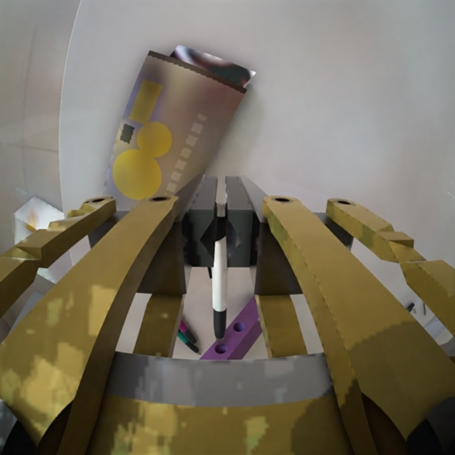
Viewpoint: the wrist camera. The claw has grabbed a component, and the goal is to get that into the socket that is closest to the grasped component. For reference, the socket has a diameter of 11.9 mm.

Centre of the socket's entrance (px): (220, 348)
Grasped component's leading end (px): (219, 345)
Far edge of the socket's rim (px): (219, 343)
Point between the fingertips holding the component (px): (221, 193)
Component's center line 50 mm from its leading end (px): (220, 310)
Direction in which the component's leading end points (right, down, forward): [-0.03, 0.89, 0.45]
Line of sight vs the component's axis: 34 degrees
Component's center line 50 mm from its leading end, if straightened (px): (212, 316)
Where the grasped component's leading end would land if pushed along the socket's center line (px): (220, 348)
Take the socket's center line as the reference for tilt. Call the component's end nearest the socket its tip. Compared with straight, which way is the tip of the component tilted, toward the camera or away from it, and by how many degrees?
Toward the camera, 5°
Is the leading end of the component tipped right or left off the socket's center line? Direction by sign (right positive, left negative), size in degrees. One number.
-8
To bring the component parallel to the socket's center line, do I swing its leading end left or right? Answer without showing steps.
Right
